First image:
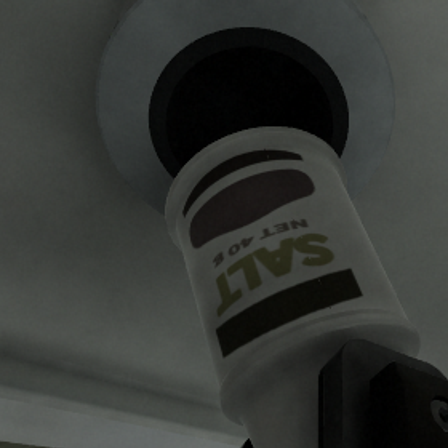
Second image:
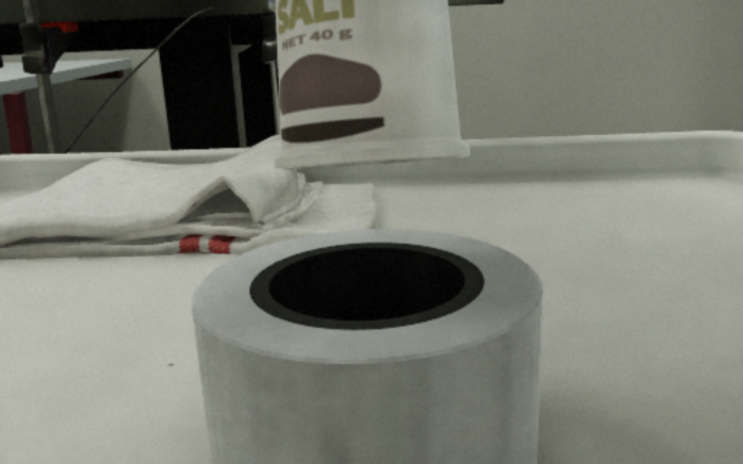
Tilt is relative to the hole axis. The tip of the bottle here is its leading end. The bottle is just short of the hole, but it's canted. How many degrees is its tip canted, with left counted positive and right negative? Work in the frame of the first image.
+12°
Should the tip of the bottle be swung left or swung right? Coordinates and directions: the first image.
It should be swung right.
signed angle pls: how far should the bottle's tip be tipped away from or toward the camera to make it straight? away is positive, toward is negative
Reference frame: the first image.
+6°
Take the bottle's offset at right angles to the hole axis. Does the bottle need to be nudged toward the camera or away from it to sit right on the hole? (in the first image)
Toward it
